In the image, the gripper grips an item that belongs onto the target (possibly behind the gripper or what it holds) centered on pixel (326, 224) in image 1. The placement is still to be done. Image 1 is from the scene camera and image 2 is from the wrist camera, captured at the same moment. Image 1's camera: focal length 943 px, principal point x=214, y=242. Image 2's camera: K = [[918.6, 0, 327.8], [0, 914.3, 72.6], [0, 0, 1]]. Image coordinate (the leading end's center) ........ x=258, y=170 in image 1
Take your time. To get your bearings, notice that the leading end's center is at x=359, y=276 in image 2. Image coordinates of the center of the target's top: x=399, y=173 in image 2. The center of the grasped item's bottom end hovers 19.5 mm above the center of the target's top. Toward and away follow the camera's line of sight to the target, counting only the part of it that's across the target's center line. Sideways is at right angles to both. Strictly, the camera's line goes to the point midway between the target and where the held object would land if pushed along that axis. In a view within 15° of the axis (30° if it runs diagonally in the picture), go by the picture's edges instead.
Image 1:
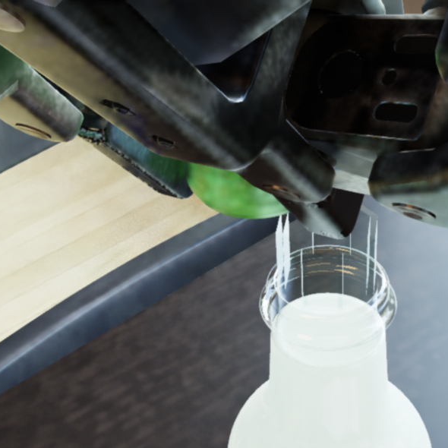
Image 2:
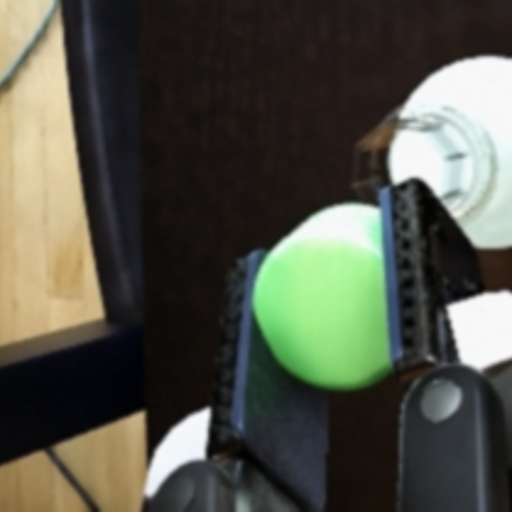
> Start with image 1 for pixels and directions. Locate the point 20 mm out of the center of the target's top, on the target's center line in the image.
x=325, y=135
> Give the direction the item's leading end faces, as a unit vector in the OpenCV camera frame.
[0.09, 0.69, 0.71]
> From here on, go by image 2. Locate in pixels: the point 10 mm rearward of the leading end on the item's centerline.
x=343, y=295
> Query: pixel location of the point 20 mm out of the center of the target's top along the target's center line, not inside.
x=360, y=182
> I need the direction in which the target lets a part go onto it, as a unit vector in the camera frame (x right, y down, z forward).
[0.40, 0.02, 0.92]
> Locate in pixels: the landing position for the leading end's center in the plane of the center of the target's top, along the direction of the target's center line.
x=397, y=258
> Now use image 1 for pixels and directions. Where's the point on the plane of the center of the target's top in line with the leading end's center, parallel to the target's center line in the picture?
x=263, y=258
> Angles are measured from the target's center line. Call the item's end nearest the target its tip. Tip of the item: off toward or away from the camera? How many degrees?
Away, 9.0°
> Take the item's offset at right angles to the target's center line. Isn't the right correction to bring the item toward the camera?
No
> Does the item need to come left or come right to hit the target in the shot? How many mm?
Right, 12 mm
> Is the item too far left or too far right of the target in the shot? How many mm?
Left, 12 mm
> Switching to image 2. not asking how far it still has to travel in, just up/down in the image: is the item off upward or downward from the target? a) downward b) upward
a
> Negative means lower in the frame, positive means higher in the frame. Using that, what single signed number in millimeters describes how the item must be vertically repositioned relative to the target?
+15 mm
